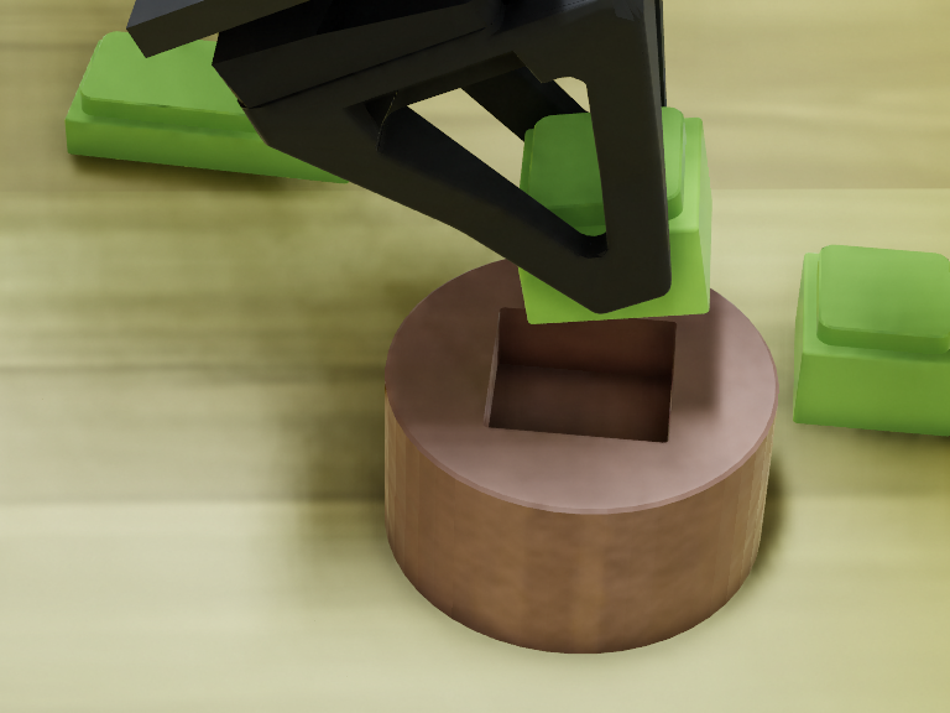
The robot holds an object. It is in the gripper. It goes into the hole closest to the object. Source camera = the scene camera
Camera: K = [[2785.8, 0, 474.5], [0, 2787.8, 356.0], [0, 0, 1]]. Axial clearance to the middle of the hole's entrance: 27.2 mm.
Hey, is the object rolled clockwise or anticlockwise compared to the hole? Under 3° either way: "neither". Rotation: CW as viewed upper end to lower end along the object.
neither
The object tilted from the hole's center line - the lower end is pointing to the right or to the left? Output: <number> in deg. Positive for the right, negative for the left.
10
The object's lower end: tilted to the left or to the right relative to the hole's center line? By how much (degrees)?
10° right
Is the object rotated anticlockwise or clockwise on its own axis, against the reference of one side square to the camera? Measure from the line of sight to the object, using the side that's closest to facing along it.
Clockwise
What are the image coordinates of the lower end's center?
[621, 261]
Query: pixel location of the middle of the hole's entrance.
[582, 373]
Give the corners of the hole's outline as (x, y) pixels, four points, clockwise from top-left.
[499, 307], [677, 322], [668, 443], [482, 426]
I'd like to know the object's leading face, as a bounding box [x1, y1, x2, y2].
[527, 199, 712, 325]
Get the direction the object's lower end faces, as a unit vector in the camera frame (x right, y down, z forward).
[0.15, 0.74, 0.65]
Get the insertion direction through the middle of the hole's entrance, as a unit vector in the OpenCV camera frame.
[-0.02, 0.75, 0.66]
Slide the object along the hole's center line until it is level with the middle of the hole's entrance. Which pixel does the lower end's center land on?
[613, 375]
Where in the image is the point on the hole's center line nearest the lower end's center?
[589, 259]
